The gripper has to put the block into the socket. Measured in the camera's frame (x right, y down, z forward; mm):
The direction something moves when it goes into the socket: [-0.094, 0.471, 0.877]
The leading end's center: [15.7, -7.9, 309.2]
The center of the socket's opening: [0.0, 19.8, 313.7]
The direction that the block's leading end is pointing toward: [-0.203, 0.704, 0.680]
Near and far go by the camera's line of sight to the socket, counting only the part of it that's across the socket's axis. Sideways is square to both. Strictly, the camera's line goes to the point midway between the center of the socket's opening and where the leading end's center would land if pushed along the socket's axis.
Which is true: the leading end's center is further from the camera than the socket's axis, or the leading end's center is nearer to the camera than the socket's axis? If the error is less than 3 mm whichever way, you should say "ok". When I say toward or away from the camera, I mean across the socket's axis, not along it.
further

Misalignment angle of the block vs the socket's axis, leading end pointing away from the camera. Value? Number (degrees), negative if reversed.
-18

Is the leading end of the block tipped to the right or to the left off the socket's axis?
left

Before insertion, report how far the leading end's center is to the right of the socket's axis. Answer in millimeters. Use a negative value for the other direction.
9
